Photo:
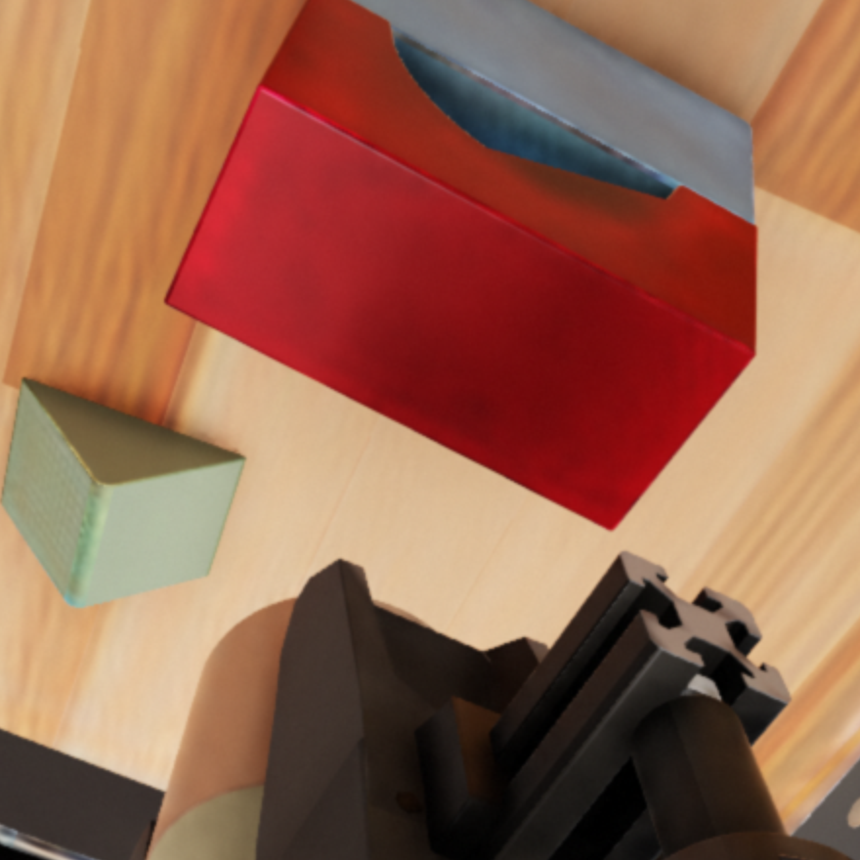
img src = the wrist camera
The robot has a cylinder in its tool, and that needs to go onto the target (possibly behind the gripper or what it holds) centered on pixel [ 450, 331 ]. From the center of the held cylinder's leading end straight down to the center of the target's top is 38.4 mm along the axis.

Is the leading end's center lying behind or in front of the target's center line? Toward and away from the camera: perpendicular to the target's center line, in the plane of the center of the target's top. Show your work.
Leading end at (338, 709), target at (450, 331)
Gap along the axis ≈ 38.4 mm
Pushed straight on, it lands at (397, 485)
Its miss has a component of 161.4 px away from the viewer
Scale that way ≈ 7.13 px/mm
Offset = 161.4 / 7.13 = 22.6 mm
=> Behind
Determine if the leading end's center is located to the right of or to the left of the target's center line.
Left
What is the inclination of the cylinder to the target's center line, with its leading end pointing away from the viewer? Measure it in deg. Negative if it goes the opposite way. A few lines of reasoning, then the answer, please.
Leading end at (338, 709)
10 mm back along its center line: (328, 772)
If it were straight, that would be at (319, 781)
The difference has a component of 10.3 px toward the viewer
At about 6.63 px/mm, that's 10.3 / 6.63 = 1.6 mm
Its tail end leans asin(1.6 / 10) = 9° that way, so its leading end points away from the viewer
=> 9
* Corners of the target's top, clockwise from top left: (256, 87), (760, 353), (613, 535), (159, 311)
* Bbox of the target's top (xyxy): [159, 87, 760, 535]
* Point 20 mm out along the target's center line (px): (424, 436)
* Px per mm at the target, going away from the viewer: 7.8
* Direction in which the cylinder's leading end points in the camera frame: [0.10, -0.58, 0.81]
